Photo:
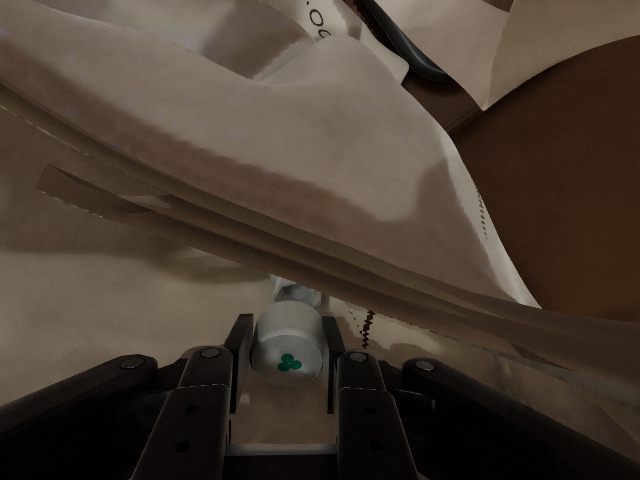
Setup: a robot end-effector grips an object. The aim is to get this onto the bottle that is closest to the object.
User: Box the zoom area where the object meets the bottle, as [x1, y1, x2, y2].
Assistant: [210, 220, 370, 380]
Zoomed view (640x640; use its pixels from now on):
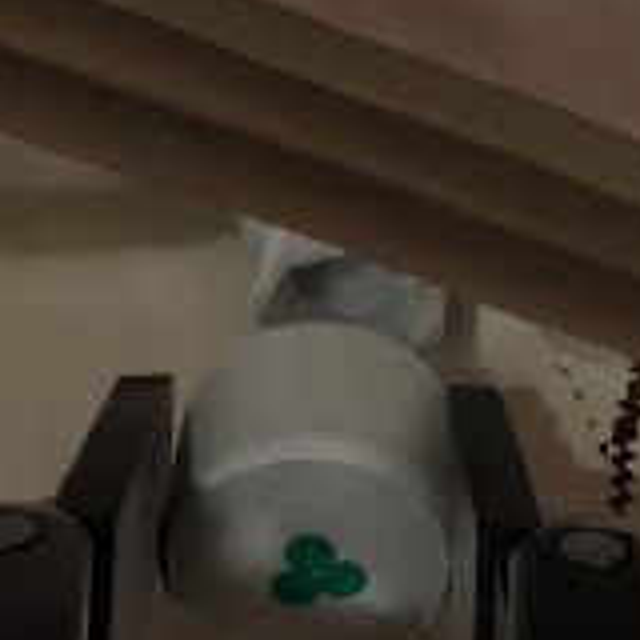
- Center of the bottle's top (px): (344, 324)
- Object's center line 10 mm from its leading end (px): (314, 498)
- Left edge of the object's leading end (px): (184, 416)
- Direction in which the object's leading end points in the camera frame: [-0.03, -0.42, 0.90]
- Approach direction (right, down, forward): [0.04, -0.45, 0.89]
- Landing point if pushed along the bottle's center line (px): (339, 323)
